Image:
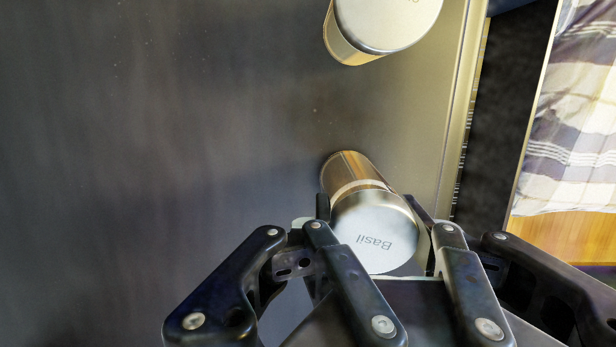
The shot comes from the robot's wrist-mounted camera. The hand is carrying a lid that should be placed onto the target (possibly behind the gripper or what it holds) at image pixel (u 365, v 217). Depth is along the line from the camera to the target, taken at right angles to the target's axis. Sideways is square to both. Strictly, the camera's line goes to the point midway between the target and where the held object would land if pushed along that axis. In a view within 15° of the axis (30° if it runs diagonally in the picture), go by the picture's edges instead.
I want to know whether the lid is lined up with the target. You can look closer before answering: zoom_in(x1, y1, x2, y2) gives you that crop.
zoom_in(290, 140, 420, 270)
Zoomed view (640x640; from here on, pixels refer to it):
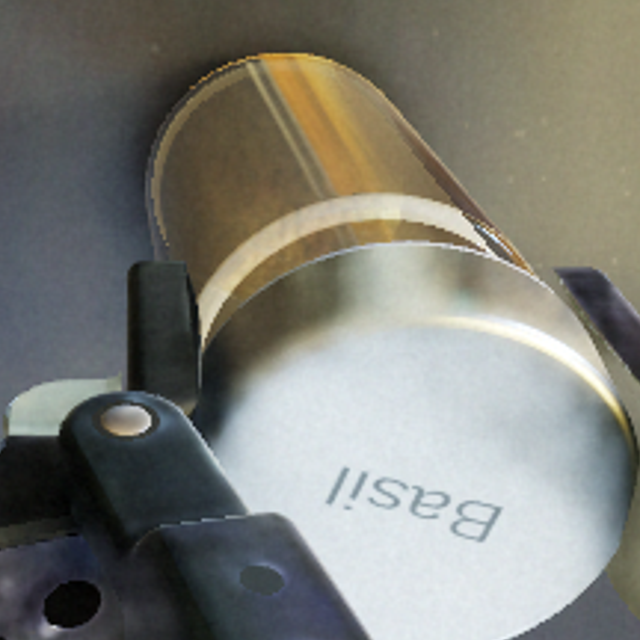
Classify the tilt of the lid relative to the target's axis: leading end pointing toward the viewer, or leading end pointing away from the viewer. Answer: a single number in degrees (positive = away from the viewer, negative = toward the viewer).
-8.0
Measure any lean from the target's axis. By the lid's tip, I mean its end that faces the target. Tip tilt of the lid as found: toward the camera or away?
As found, the tip is tilted 8.0° toward the camera.
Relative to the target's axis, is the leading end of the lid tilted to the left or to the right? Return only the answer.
Right
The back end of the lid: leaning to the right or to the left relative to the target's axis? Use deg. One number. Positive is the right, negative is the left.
-6.4
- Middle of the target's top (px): (371,383)
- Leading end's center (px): (390,417)
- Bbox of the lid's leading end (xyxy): [184, 239, 601, 572]
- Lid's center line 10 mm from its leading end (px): (407,479)
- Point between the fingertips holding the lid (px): (356,328)
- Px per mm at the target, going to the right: 8.9
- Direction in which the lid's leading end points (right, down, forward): [0.03, -0.46, 0.89]
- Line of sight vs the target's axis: 28.7 deg
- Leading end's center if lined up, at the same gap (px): (388,420)
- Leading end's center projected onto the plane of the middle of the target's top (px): (373,380)
